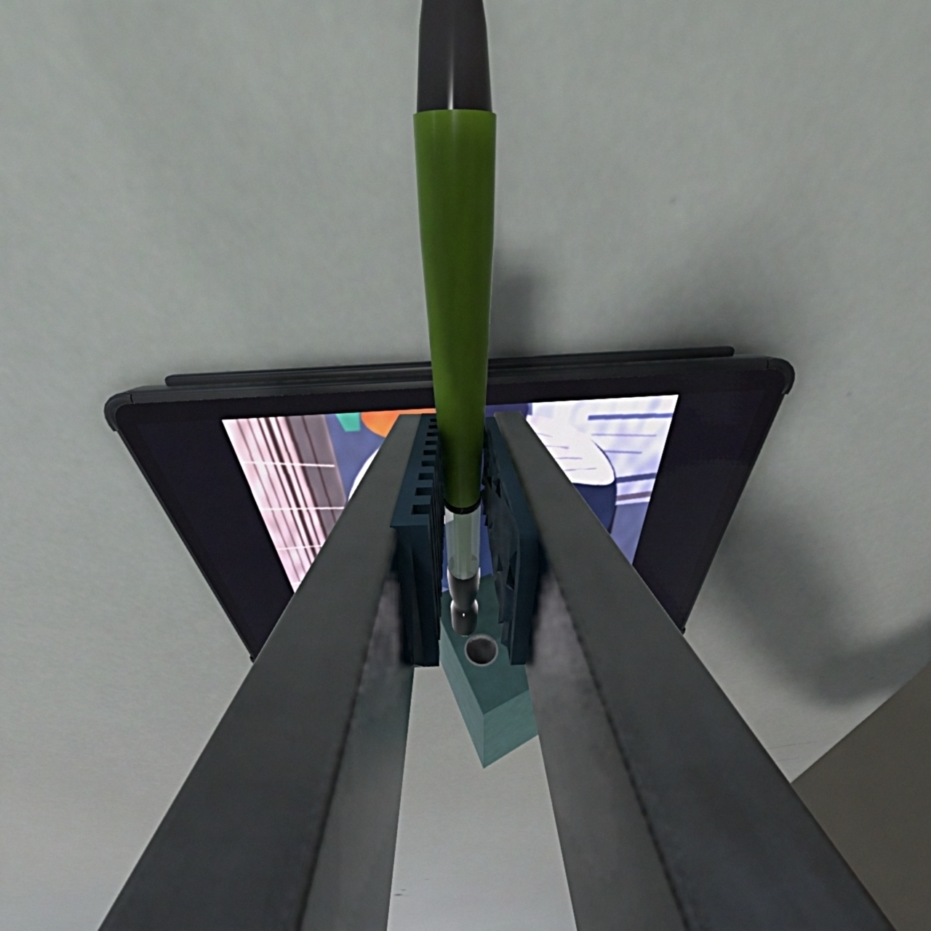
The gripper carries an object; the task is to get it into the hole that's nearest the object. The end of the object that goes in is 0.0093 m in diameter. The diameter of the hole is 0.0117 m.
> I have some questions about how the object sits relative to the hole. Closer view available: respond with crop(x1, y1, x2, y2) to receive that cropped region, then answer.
crop(390, 540, 560, 710)
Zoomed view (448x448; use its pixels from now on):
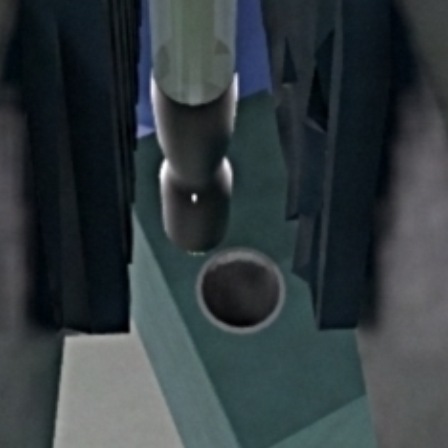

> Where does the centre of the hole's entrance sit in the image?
(240, 288)

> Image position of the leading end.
(196, 223)

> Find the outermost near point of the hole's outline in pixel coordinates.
(242, 328)

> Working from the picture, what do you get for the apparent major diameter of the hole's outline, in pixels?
79

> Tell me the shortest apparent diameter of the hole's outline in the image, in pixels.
75

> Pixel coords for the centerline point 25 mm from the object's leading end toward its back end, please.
(195, 135)

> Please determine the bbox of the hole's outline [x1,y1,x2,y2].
[201, 251, 279, 327]

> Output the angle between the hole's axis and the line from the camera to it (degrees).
32

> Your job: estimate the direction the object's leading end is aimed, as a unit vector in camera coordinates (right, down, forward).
[0.01, 0.75, 0.66]

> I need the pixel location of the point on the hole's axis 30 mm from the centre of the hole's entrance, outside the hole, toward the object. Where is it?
(240, 151)

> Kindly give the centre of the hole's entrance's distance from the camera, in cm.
14.9 cm

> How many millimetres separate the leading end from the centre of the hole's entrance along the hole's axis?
15 mm

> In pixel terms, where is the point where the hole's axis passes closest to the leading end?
(240, 225)

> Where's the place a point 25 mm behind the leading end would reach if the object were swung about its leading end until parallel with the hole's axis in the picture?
(192, 97)

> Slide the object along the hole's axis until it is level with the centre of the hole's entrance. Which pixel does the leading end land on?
(199, 285)

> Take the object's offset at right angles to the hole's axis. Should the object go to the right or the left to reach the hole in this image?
The right

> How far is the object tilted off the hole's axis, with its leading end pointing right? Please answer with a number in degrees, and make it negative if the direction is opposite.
-1

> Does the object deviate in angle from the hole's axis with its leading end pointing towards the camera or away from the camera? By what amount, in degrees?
13° away

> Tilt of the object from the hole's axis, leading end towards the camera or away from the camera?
Away
